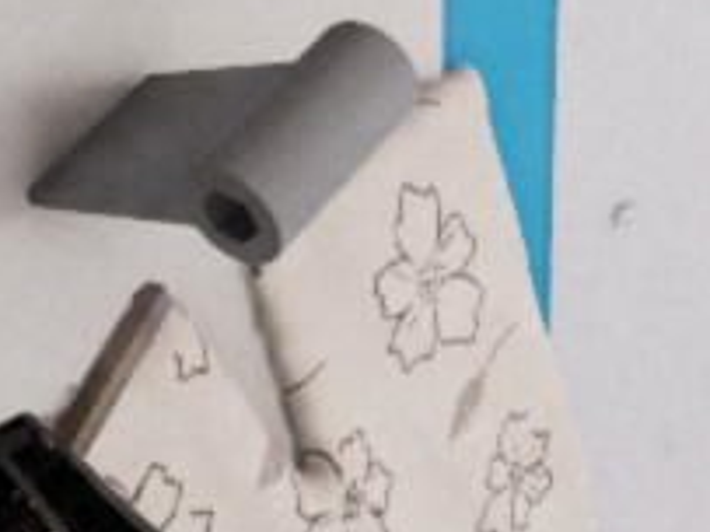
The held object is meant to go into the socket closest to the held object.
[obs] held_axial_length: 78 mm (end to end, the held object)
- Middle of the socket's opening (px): (229, 217)
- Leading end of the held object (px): (156, 292)
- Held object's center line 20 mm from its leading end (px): (105, 380)
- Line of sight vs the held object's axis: 51.3°
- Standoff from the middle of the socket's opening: 21 mm
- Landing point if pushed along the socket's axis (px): (232, 212)
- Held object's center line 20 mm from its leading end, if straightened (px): (77, 375)
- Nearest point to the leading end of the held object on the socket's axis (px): (153, 296)

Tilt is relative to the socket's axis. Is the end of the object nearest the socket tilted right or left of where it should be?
left

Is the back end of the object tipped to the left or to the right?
right

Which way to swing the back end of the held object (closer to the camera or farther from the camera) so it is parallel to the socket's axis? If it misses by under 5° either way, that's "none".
Farther

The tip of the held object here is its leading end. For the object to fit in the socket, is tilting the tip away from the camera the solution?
No

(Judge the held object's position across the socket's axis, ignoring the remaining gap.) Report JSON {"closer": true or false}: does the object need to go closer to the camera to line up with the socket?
{"closer": false}

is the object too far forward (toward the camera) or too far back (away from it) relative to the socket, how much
too far forward, 2 mm
